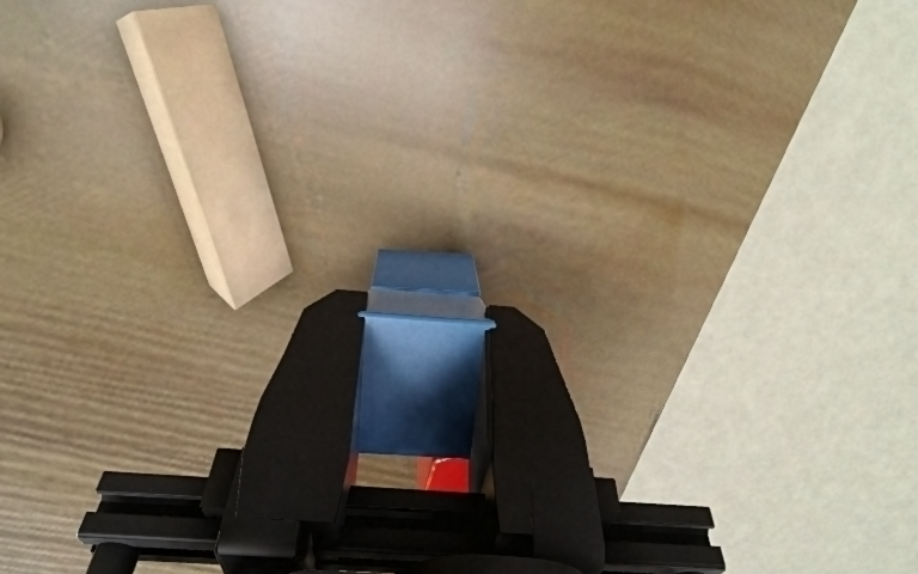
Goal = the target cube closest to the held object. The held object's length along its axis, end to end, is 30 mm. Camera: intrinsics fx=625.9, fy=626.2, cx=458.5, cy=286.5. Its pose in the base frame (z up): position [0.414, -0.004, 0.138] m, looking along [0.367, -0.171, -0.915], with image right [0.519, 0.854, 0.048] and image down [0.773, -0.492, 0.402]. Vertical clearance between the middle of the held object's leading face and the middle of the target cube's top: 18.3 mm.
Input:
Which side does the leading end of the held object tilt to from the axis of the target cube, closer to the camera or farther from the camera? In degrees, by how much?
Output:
Farther, 15°

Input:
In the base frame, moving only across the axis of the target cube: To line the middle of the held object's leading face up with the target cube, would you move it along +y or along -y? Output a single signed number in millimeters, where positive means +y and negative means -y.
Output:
-3

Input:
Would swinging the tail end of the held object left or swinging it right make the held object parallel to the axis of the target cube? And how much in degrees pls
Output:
Left, 1°

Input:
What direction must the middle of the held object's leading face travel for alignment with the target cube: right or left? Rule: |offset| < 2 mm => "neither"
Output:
neither

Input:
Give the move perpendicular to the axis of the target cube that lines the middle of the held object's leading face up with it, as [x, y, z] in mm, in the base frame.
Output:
[6.0, -3.3, 0.0]

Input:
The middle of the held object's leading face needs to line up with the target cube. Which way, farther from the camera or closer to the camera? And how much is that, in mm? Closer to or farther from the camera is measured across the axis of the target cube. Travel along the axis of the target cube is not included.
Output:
Farther, 7 mm

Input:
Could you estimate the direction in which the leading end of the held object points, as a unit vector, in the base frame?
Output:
[0.21, -0.15, -0.97]

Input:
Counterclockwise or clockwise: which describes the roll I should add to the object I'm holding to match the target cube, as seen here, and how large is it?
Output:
Counterclockwise, 2°.

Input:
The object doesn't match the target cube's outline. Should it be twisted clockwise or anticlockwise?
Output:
anticlockwise

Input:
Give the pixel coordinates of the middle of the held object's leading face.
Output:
(420, 350)

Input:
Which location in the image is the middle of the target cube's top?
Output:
(422, 338)

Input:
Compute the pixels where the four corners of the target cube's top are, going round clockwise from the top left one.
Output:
(370, 285), (481, 291), (471, 387), (367, 383)

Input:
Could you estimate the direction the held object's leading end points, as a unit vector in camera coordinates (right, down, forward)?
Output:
[-0.07, -0.15, 0.99]

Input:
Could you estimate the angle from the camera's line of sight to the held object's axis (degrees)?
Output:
14°

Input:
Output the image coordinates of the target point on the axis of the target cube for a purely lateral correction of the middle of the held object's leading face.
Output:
(422, 374)
